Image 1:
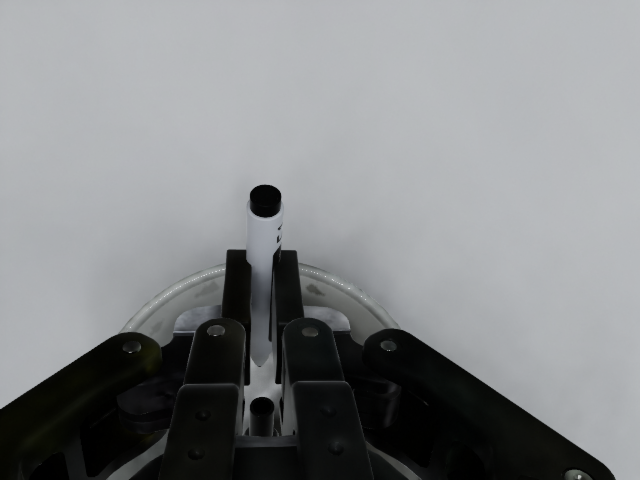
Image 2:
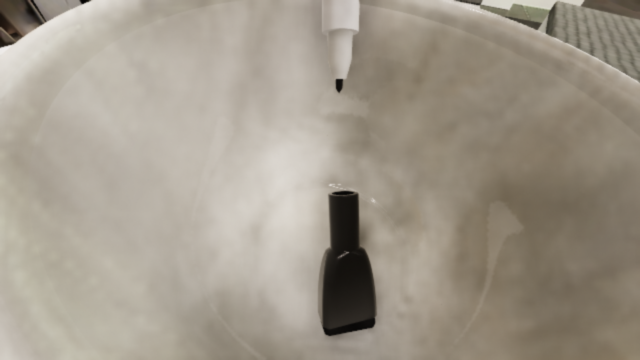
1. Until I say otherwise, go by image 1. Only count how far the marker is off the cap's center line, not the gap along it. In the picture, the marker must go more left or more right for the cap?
More right
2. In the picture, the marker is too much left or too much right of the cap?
Too much left
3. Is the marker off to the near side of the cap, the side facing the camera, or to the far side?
near
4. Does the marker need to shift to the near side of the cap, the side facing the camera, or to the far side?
far
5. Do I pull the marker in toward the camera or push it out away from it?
Push it out away from the camera, 5.0 mm.
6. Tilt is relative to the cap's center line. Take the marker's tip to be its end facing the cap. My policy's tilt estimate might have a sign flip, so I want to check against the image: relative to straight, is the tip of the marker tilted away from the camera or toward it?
The tip is tilted away from the camera.
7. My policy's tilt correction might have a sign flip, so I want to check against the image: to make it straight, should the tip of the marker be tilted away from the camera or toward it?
The tip should be tilted toward the camera.
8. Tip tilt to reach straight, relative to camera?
12° toward the camera.
